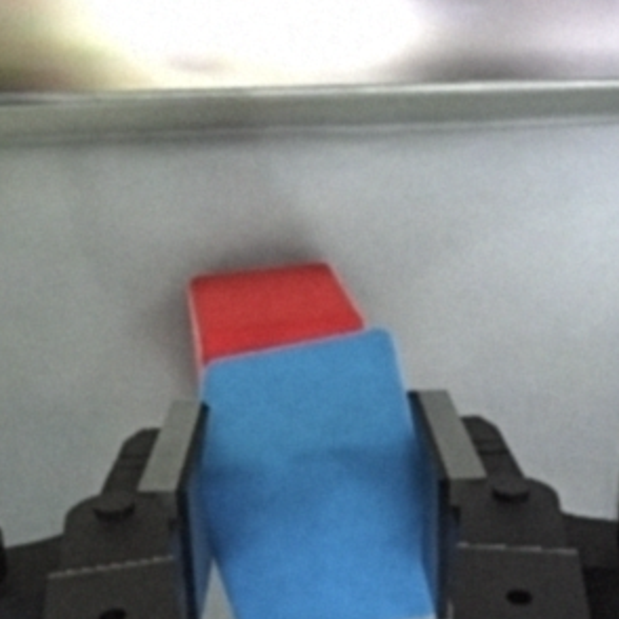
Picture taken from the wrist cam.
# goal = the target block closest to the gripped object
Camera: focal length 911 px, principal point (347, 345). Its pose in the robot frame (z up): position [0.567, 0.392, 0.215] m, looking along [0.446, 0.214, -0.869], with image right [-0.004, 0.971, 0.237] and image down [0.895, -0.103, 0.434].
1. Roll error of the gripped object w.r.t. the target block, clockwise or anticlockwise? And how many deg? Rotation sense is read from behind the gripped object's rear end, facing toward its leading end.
9.8 degrees anticlockwise

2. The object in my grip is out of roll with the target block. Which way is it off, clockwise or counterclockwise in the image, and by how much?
Counterclockwise, by 9.8°.

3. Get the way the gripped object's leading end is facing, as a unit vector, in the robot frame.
[-0.03, 0.18, -0.98]

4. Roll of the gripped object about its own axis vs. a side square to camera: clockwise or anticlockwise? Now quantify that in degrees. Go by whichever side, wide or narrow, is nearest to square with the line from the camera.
9.6 degrees anticlockwise

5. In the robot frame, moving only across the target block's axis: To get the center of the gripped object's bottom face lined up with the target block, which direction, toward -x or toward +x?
+x

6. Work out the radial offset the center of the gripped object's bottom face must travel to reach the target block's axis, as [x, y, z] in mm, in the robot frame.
[13.6, 0.3, 0.0]

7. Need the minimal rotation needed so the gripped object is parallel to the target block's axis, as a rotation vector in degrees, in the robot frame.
[-11, -1, 0]

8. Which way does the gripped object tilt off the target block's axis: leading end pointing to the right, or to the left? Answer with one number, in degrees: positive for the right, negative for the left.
+10.6

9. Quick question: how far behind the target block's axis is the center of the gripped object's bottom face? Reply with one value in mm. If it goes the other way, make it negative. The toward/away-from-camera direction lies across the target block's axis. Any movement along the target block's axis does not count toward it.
-13

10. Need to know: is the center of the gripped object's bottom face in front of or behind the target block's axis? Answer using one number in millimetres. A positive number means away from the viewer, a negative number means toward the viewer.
-13

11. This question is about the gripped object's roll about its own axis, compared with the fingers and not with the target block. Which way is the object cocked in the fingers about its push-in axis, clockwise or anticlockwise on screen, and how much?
anticlockwise, 10.2°

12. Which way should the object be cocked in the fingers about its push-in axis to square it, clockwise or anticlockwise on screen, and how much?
clockwise, 10.2°

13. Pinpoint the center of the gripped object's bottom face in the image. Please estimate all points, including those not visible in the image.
(317, 426)

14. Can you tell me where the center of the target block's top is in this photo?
(290, 408)

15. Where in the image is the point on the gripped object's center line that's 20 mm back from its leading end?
(320, 491)

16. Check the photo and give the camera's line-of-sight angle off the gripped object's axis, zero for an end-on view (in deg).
33.1

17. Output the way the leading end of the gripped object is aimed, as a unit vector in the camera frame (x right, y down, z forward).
[-0.05, -0.47, 0.88]

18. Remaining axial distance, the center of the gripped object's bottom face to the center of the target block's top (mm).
31 mm

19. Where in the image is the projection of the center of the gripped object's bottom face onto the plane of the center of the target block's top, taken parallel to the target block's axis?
(287, 354)

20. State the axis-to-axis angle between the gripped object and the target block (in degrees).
10.7
